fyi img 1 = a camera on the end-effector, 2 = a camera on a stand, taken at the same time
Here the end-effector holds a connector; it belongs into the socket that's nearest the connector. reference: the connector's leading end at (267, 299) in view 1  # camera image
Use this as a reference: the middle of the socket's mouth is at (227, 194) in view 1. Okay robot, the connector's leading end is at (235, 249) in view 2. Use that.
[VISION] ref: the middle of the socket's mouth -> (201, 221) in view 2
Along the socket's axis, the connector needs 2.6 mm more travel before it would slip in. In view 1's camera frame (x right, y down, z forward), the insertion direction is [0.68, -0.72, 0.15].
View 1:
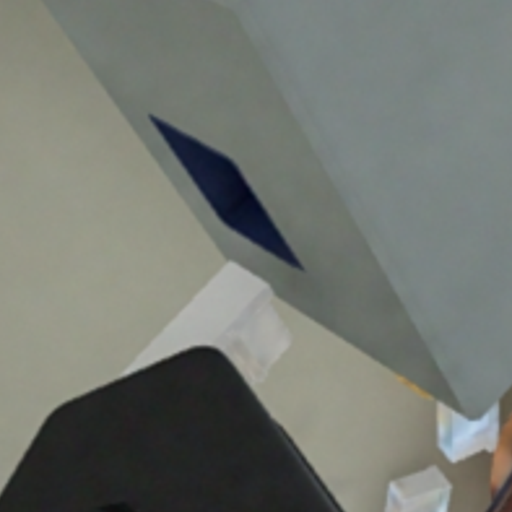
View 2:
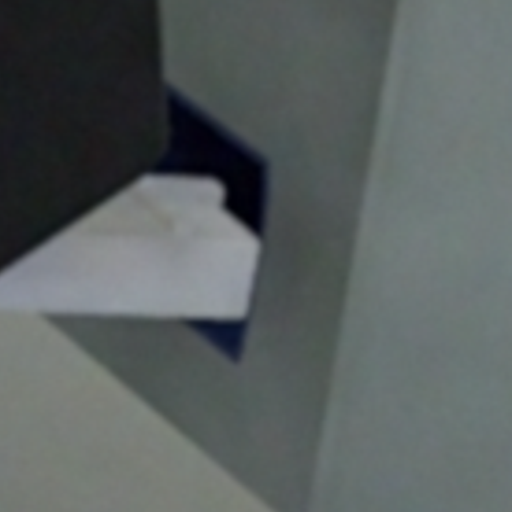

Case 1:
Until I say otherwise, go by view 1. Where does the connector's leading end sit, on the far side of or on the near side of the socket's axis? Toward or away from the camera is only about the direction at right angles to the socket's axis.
far side
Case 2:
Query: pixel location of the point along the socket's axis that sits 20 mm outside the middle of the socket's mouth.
(38, 391)
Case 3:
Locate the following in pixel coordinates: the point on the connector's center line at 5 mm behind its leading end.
(224, 345)
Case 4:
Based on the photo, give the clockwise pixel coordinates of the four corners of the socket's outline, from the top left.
(151, 117), (232, 162), (302, 270), (223, 222)
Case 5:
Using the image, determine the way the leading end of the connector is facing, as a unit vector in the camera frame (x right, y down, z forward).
[0.68, -0.71, 0.17]
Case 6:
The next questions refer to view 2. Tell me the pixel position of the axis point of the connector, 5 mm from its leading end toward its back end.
(142, 245)
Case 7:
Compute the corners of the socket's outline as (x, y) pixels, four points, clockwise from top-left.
(165, 90), (269, 170), (237, 355), (134, 271)
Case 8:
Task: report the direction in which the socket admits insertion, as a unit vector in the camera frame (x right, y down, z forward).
[0.84, 0.04, 0.54]
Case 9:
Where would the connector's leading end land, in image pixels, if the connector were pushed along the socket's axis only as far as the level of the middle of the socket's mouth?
(282, 249)
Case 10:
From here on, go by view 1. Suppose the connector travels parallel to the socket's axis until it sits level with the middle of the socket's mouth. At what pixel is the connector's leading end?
(289, 275)
